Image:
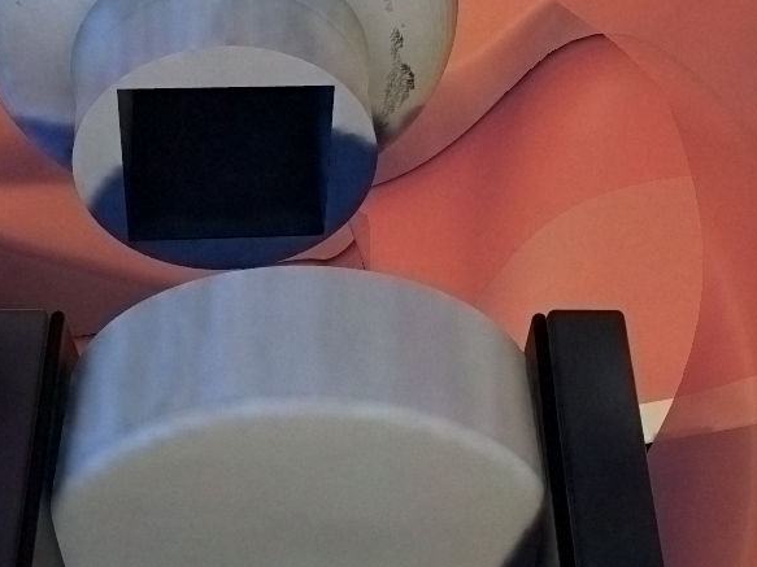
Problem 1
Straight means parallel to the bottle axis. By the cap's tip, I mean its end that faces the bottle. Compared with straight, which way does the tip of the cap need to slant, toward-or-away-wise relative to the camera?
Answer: Away from the camera

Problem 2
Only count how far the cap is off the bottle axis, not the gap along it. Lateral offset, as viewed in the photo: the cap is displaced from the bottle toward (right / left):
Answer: Right

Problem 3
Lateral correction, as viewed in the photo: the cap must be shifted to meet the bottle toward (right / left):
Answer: Left

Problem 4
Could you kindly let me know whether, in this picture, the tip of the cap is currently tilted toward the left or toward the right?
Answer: The tip is tilted toward the right.

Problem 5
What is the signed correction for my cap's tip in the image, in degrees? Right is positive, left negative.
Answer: -5°
